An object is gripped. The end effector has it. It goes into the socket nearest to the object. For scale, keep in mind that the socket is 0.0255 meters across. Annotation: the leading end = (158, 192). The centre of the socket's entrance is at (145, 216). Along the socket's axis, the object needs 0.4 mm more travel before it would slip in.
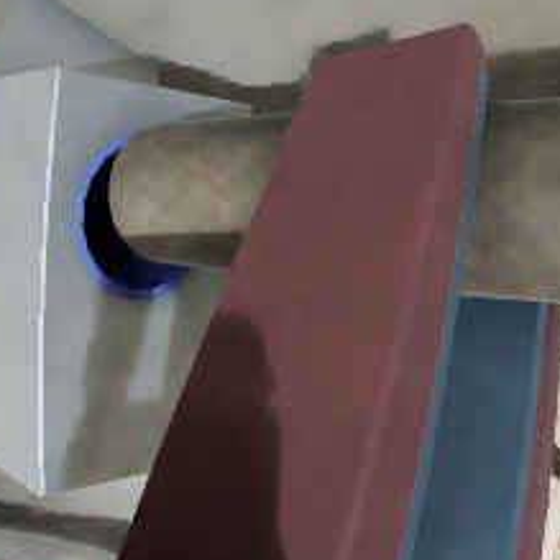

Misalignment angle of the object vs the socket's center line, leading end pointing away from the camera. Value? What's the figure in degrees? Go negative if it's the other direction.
0

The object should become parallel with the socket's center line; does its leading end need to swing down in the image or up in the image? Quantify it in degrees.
up, 1°

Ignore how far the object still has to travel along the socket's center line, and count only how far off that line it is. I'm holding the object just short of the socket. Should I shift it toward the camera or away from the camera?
I should shift it toward the camera.

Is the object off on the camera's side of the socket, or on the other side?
the other side
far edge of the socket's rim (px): (200, 219)
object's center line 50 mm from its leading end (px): (403, 197)
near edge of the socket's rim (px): (82, 211)
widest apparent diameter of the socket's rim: 149 px
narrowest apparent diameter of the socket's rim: 117 px
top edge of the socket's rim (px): (151, 141)
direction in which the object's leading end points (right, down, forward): [-0.78, -0.01, 0.62]
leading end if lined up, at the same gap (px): (146, 216)
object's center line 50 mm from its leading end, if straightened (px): (404, 207)
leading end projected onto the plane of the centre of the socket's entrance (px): (157, 192)
